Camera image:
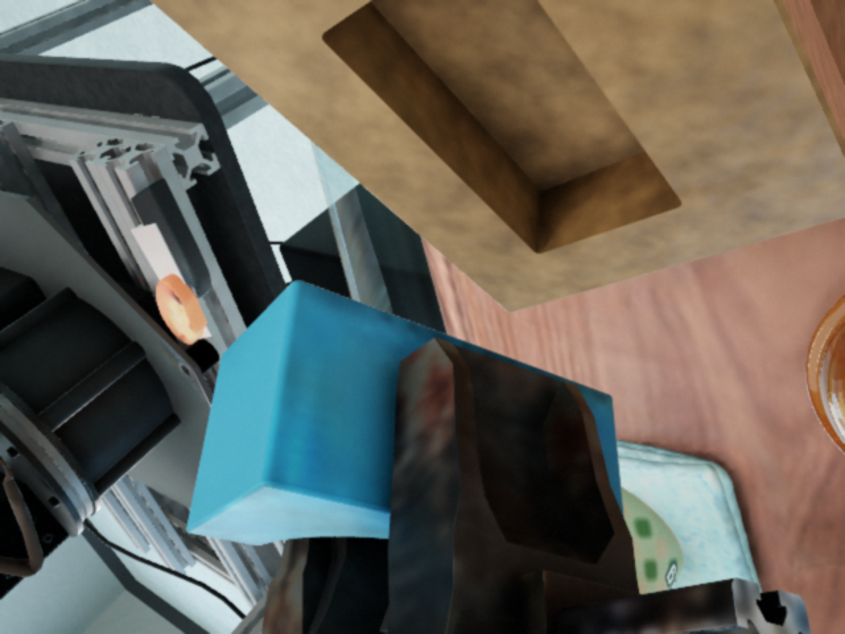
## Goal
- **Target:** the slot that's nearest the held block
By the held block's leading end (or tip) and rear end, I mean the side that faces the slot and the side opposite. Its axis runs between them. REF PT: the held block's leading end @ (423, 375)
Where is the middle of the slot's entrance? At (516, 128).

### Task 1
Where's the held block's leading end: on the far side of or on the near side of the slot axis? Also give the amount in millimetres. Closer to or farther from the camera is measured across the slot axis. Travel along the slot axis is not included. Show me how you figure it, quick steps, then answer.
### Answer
Leading end at (423, 375), slot at (516, 128)
Gap along the axis ≈ 36.8 mm
Pushed straight in, it lands at (449, 209)
Its miss has a component of 88.7 px to the far side
Scale that way ≈ 3.79 px/mm
Offset = 88.7 / 3.79 = 23.4 mm
So: far side, 23.4 mm
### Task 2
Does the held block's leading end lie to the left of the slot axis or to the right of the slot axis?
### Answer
left
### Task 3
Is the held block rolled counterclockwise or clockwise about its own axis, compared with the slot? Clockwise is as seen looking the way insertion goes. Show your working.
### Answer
Across its leading end, its midline runs from (253, 319) to (558, 420)
Matched to the slot, that would run from (287, 297) to (521, 432)
So it's rolled about 17° counterclockwise
So: counterclockwise
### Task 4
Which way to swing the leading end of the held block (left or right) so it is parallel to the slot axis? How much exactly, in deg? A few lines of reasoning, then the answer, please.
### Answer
Leading end at (423, 375)
10 mm back along its center line: (420, 430)
If it were straight, that would be at (414, 430)
The difference has a component of 6.1 px right
At about 6.11 px/mm, that's 6.1 / 6.11 = 1.0 mm
Its rear end leans asin(1.0 / 10) = 6° that way, so its leading end points left
So: right, 6 deg
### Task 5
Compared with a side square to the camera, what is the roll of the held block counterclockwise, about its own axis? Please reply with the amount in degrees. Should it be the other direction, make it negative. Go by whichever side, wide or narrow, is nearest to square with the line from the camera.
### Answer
-33
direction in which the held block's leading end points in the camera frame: [0.04, -0.86, 0.51]
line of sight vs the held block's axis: 64 deg
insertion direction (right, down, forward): [0.14, -0.85, 0.52]
